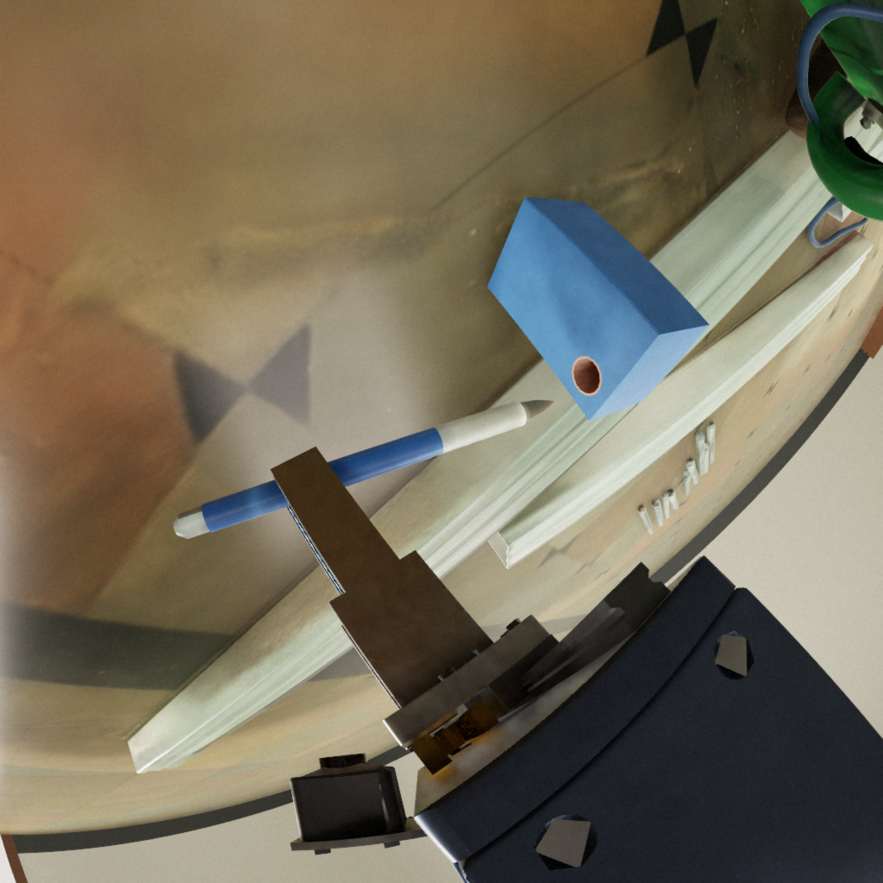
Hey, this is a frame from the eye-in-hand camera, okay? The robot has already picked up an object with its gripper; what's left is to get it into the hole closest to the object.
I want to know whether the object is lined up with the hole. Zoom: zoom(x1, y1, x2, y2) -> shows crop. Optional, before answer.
zoom(490, 310, 640, 460)
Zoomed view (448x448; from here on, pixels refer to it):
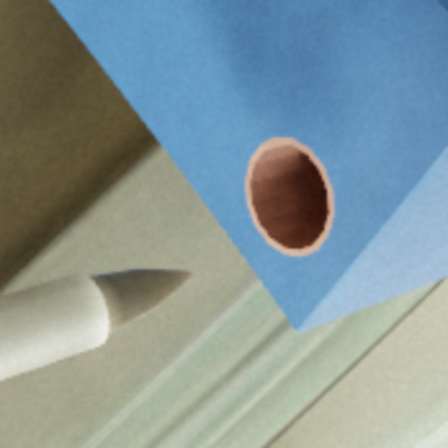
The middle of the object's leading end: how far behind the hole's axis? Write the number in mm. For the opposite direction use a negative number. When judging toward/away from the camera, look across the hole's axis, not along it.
+3.2
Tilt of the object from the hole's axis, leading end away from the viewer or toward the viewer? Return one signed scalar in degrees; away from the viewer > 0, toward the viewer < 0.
-8
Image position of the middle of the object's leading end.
(190, 274)
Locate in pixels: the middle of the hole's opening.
(288, 197)
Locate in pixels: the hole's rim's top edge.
(272, 145)
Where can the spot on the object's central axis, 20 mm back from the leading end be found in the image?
(68, 315)
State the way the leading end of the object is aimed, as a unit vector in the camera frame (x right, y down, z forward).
[0.90, -0.30, 0.32]
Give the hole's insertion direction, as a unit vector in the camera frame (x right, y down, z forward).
[0.86, -0.27, 0.44]
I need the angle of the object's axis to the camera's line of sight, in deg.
56°
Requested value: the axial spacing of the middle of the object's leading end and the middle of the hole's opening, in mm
19.6 mm
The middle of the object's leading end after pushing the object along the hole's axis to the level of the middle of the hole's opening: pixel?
(286, 244)
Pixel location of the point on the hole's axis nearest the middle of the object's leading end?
(191, 223)
